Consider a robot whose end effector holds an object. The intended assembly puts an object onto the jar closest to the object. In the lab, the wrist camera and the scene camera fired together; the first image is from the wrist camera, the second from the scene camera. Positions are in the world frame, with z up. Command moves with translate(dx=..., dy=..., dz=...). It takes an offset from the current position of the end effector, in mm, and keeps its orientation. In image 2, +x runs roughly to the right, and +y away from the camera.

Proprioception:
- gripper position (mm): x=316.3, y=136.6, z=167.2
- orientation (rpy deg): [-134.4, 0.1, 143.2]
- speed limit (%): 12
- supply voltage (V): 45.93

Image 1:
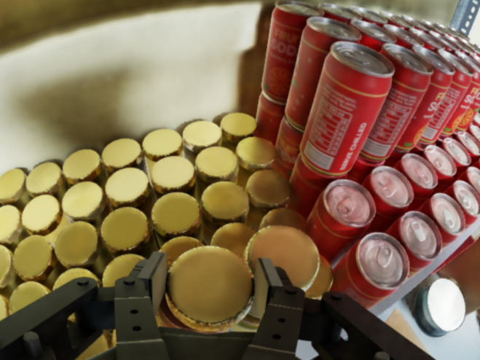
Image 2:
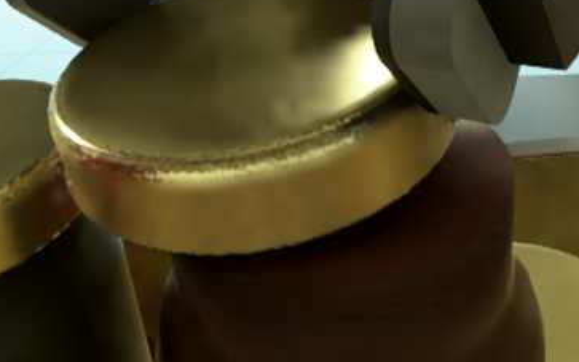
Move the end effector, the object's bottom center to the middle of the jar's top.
translate(dx=8.4, dy=-5.6, dz=-4.6)
